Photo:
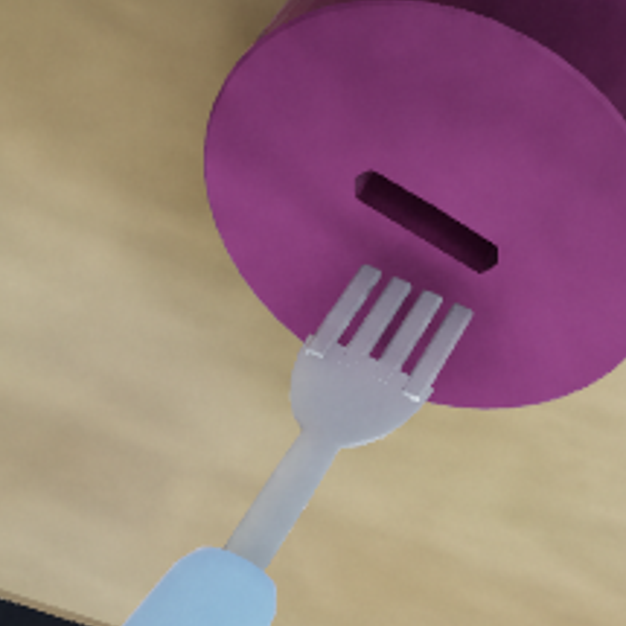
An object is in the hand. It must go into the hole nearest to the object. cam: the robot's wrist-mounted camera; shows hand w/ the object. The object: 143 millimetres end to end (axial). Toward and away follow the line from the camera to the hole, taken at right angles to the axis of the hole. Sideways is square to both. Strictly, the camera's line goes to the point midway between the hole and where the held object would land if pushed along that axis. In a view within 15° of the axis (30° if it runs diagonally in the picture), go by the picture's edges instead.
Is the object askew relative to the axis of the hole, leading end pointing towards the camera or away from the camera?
towards
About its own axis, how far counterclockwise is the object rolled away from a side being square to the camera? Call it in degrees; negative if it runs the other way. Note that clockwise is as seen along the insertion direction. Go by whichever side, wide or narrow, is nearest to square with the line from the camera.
13
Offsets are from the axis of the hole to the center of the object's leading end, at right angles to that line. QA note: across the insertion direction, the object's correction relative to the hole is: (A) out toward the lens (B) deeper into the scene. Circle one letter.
A
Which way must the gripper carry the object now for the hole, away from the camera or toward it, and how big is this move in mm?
Toward the camera, 9.6 mm.
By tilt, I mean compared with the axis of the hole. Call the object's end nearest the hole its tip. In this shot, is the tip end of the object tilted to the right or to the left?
It's tilted to the right.
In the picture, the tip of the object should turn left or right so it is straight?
left
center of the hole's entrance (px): (425, 221)
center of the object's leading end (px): (418, 288)
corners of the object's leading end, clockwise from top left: (363, 260), (475, 308), (472, 315), (362, 268)
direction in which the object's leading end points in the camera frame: [0.43, -0.60, 0.67]
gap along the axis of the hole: 2.4 mm
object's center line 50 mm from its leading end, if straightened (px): (285, 527)
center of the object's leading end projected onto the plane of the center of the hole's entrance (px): (423, 278)
